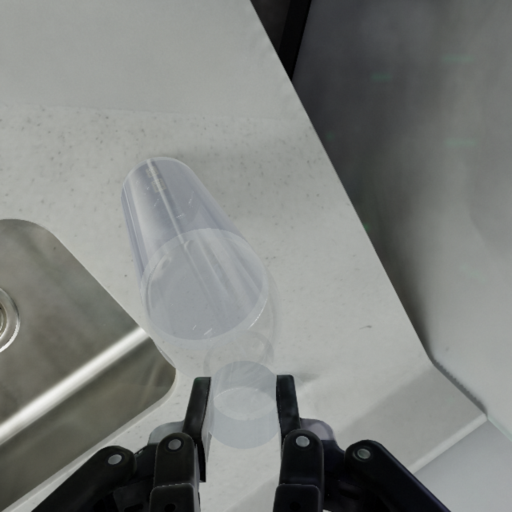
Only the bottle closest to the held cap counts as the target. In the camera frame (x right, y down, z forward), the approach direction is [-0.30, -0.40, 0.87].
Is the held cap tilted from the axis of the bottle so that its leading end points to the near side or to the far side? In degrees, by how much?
10.2° to the far side
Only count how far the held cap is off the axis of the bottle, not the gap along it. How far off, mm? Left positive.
3 mm
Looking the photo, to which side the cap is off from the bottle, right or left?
Left
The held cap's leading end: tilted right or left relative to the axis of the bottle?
Right
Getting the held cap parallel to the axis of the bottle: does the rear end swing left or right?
Right
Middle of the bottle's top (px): [240, 363]
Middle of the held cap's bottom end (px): [244, 391]
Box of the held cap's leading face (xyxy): [209, 360, 280, 420]
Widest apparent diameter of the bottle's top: 74 px
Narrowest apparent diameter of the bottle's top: 58 px
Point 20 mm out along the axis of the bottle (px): [253, 392]
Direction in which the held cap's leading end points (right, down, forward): [0.02, -0.35, 0.94]
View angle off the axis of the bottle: 39.5°
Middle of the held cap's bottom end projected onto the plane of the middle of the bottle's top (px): [233, 367]
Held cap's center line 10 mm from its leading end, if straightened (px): [251, 407]
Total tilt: 19.0°
